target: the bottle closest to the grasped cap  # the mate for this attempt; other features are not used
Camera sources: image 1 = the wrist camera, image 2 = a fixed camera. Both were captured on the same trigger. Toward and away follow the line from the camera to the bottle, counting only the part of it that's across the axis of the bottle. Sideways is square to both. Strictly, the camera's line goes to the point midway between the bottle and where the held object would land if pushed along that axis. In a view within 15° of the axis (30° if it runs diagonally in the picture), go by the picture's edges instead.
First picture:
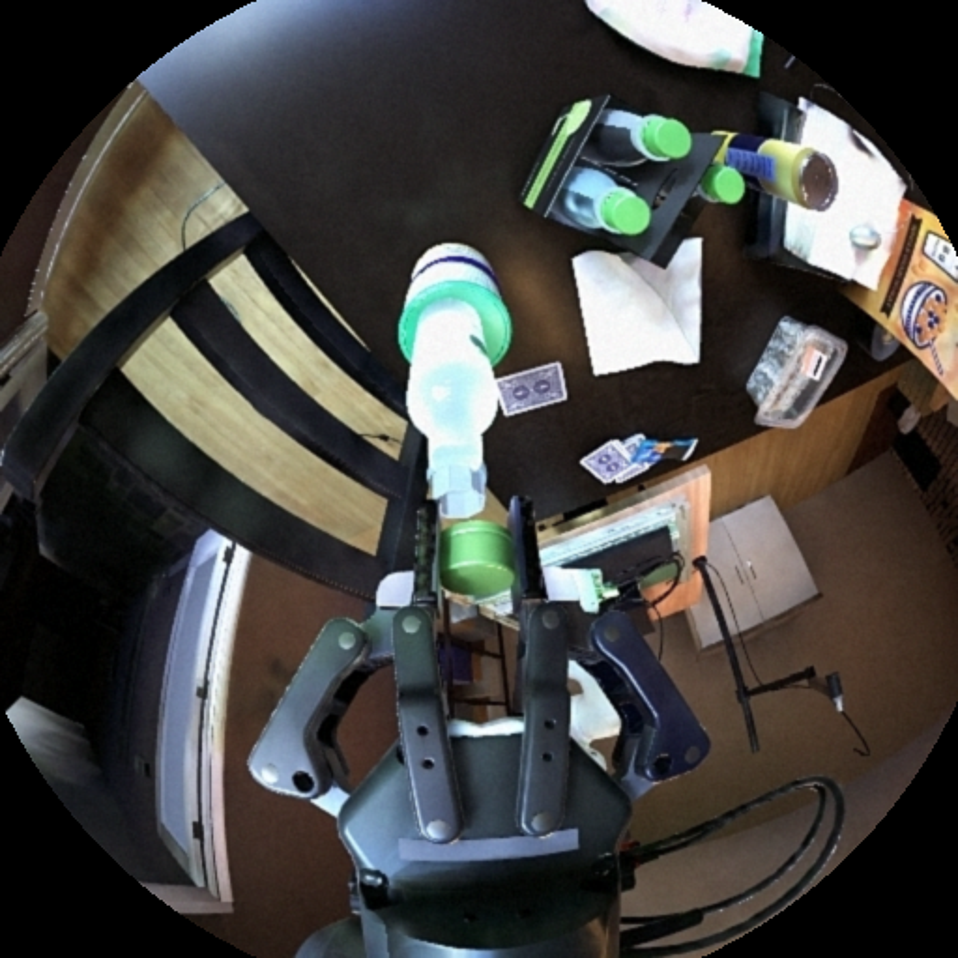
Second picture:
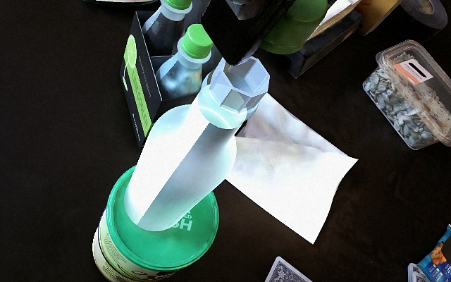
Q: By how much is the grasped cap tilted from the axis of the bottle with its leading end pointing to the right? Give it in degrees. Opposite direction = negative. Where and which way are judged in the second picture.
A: 2

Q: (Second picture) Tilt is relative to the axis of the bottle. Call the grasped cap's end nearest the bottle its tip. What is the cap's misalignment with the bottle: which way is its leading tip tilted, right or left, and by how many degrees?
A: Right, 2 degrees

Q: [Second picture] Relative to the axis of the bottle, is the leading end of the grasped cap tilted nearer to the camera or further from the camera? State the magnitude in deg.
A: 3° further

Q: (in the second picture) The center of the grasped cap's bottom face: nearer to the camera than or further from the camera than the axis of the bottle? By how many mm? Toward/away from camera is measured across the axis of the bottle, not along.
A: 6.5 mm further
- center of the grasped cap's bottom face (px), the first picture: (475,541)
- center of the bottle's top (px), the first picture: (458,503)
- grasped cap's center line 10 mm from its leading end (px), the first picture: (476,566)
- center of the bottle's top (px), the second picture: (245,73)
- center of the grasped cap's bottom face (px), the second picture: (271,23)
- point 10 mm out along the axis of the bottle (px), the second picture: (256,57)
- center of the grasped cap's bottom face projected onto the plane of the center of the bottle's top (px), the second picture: (246,60)
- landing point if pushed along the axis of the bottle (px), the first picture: (471,495)
